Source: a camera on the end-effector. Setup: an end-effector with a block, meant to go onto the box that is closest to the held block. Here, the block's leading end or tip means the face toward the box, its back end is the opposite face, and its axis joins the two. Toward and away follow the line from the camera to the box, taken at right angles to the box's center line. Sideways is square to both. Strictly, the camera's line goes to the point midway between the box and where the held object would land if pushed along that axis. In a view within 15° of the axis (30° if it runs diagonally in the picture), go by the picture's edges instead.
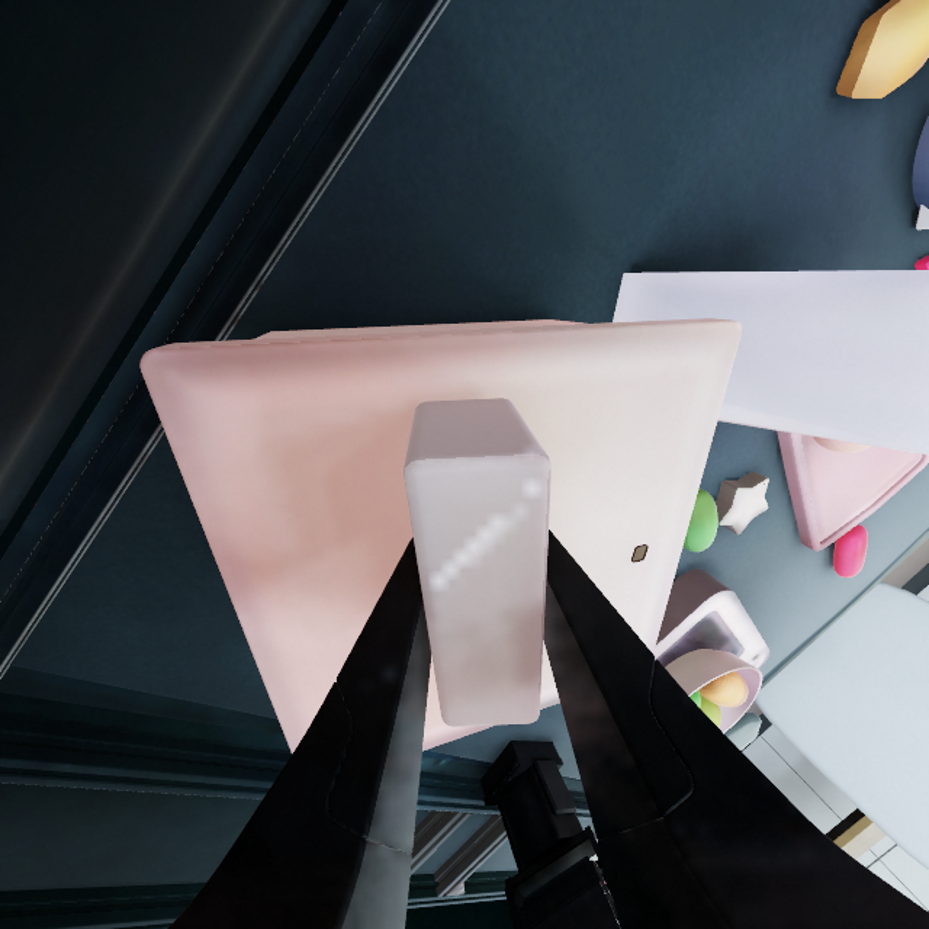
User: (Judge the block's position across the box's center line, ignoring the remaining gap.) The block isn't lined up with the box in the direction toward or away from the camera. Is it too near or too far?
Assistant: Too near

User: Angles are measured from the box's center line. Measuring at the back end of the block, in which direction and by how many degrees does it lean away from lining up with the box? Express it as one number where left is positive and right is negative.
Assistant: +14°

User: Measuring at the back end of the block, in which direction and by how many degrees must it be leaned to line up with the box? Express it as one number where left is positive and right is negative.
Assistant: -14°

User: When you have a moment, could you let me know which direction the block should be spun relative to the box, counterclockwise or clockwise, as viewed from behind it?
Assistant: Clockwise
